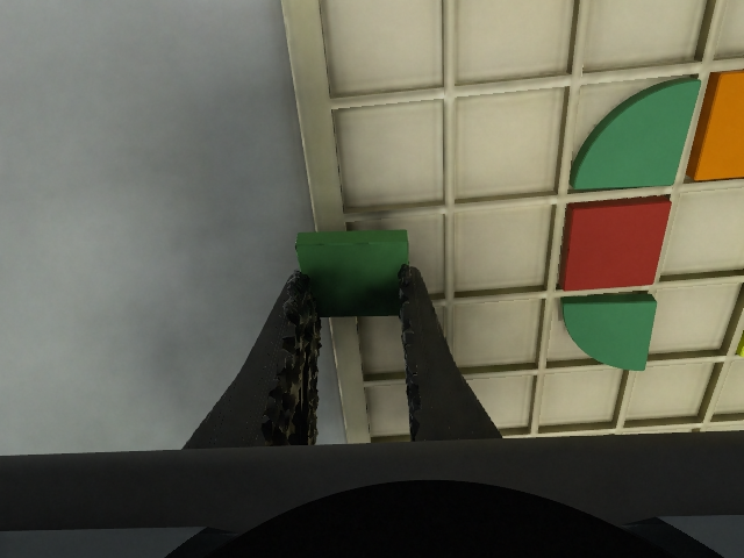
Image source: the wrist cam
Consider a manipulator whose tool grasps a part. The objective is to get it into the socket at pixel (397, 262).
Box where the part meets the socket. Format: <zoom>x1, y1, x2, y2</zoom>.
<zoom>140, 70, 490, 420</zoom>
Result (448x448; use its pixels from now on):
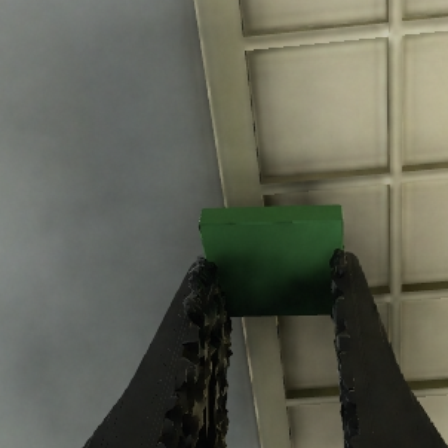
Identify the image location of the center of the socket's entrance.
x=328, y=246
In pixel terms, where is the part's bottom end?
x=276, y=255
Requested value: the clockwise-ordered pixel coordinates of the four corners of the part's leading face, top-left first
x=200, y=207, x=342, y=203, x=342, y=298, x=219, y=300
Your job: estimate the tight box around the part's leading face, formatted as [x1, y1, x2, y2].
[200, 203, 342, 300]
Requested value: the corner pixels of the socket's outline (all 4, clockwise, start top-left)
x=260, y=194, x=390, y=183, x=391, y=294, x=273, y=303
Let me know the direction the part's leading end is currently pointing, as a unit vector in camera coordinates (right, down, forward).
[0.01, -0.72, 0.70]
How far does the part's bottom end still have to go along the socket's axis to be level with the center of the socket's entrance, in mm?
16 mm
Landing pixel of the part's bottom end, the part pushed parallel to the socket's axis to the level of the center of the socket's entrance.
x=278, y=221
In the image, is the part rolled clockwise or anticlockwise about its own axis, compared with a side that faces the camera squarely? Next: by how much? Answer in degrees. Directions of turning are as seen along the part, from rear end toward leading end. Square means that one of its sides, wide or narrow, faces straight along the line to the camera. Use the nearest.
6° anticlockwise
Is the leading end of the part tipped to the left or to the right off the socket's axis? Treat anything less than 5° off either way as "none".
none
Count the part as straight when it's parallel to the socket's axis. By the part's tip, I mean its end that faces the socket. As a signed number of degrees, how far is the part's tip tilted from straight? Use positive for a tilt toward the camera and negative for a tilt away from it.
+16°
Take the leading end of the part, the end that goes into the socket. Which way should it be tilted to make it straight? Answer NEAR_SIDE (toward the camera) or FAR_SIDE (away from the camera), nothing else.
FAR_SIDE
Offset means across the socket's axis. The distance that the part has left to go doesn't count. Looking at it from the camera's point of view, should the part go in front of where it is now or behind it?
behind
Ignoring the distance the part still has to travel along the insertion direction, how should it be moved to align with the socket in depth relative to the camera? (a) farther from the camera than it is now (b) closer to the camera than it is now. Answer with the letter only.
a
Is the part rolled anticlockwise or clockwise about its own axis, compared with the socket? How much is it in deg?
2° clockwise
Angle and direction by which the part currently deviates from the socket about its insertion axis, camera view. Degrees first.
2° clockwise
